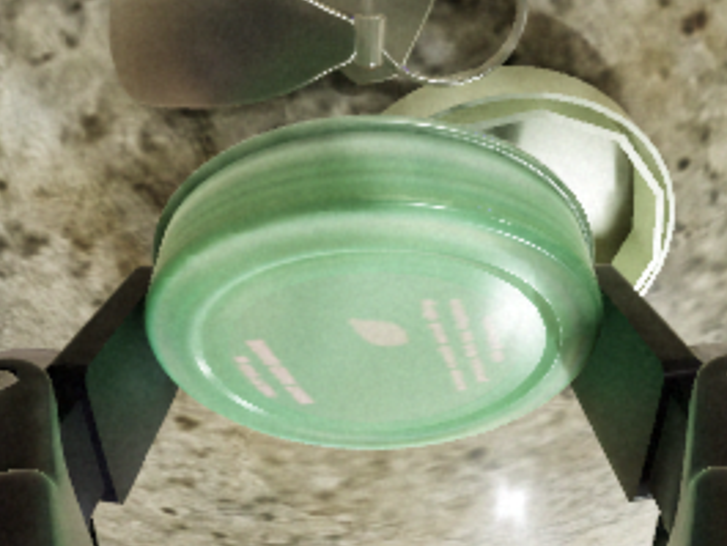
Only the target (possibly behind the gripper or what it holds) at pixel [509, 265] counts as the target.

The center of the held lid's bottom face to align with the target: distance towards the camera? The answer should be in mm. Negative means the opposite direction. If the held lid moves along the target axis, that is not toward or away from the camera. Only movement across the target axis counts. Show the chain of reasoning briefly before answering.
Leading end at (373, 290), target at (509, 265)
Gap along the axis ≈ 8.4 mm
Pushed straight on, it lands at (371, 258)
Its miss has a component of 35.2 px nearer to the camera
Scale that way ≈ 4.22 px/mm
Offset = 35.2 / 4.22 = 8.3 mm
Final answer: -8.3
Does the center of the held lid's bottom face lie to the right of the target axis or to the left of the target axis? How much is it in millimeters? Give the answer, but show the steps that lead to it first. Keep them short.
Leading end at (373, 290), target at (509, 265)
Gap along the axis ≈ 8.4 mm
Pushed straight on, it lands at (371, 258)
Its miss has a component of 133.8 px to the left
Scale that way ≈ 5.62 px/mm
Offset = 133.8 / 5.62 = 23.8 mm
Final answer: Left, 23.8 mm
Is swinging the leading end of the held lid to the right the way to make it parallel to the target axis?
No
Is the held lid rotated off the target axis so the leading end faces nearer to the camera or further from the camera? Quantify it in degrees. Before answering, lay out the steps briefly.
Leading end at (373, 290)
10 mm back along its center line: (374, 341)
If it were straight, that would be at (376, 334)
The difference has a component of 7.6 px further from the camera
At about 4.47 px/mm, that's 7.6 / 4.47 = 1.7 mm
Its back end leans asin(1.7 / 10) = 10° that way, so its leading end points nearer to the camera
Final answer: Nearer, 10°
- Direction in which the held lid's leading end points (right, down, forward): [-0.01, -0.62, 0.79]
